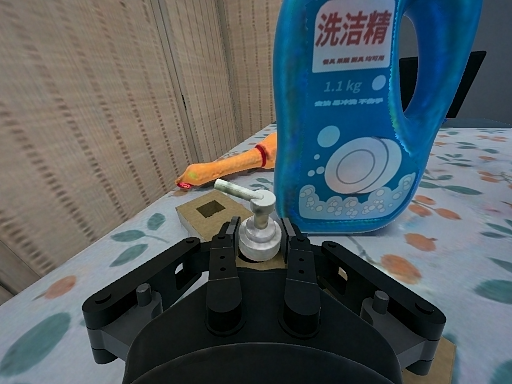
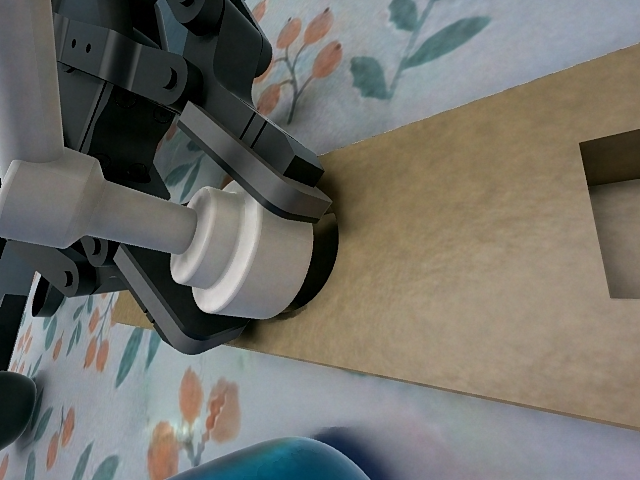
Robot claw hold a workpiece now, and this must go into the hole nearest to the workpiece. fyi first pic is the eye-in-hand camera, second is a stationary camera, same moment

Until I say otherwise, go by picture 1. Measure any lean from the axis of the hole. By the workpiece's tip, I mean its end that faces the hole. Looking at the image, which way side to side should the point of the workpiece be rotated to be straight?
Right
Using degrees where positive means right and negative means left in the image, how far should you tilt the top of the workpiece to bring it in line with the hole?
-5°
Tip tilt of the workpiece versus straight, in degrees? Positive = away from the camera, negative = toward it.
+8°
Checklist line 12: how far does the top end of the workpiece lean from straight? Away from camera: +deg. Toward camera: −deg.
-8°
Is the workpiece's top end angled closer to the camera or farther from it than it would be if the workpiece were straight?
It's angled closer to the camera.
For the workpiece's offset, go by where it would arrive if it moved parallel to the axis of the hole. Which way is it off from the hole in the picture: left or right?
Right
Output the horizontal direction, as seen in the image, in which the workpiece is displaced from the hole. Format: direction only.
right
